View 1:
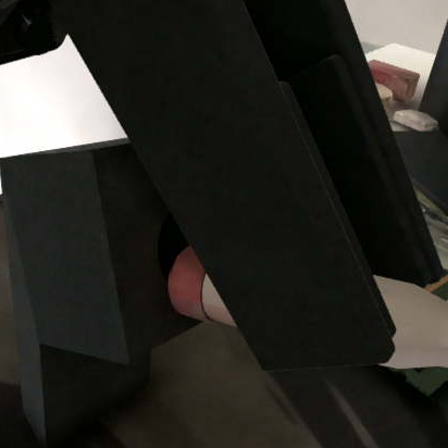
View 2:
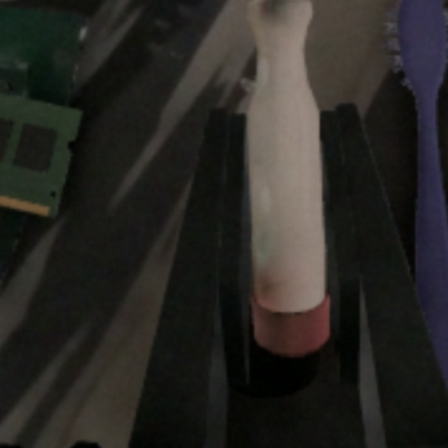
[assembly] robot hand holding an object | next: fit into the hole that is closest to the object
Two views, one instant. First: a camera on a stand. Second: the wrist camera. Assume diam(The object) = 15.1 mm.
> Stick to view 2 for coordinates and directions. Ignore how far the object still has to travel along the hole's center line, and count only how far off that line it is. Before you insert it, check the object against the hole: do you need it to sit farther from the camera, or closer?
Closer

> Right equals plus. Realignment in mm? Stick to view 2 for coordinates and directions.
-4.5 mm

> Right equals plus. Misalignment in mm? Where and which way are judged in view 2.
4.5 mm

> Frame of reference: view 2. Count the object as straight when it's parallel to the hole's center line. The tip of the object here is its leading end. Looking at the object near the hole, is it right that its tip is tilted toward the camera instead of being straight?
Yes
